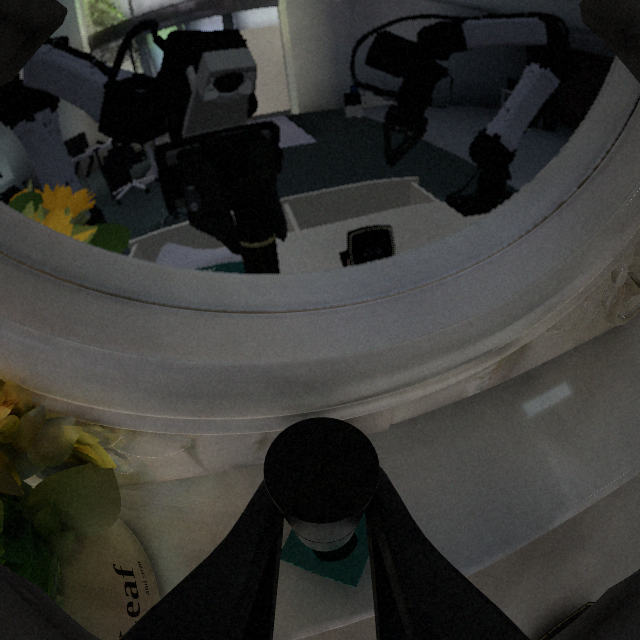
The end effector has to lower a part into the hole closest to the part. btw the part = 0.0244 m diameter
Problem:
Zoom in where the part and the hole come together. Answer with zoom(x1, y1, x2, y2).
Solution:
zoom(260, 420, 420, 580)
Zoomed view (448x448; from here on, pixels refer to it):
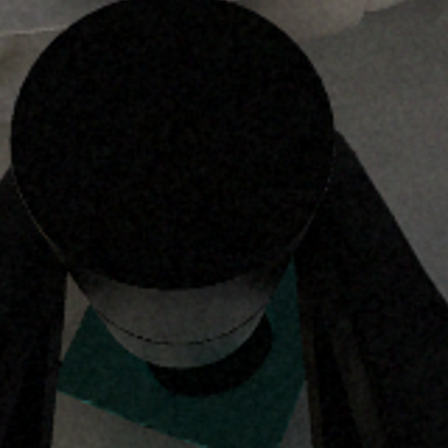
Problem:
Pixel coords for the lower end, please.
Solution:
(181, 289)
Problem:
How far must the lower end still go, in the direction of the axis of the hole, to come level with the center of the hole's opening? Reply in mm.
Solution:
Can't tell exactly from nearly end-on: probably 12 to 29 mm. A side view would settle it.
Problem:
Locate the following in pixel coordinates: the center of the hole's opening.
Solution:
(198, 325)
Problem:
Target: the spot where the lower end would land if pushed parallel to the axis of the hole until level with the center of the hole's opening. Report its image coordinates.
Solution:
(190, 307)
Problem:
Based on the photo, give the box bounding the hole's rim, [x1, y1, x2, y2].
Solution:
[121, 254, 275, 396]
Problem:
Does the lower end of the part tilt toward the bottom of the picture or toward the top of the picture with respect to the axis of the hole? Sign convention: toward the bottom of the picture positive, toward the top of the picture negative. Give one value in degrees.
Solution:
0
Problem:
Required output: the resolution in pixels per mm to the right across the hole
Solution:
6.1
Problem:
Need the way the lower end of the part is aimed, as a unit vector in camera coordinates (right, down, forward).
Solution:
[0.02, 0.71, 0.70]
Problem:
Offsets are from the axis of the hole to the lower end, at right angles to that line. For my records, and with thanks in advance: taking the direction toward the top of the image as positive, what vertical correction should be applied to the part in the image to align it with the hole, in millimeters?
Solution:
-3 mm
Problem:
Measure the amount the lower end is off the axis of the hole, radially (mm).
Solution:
3
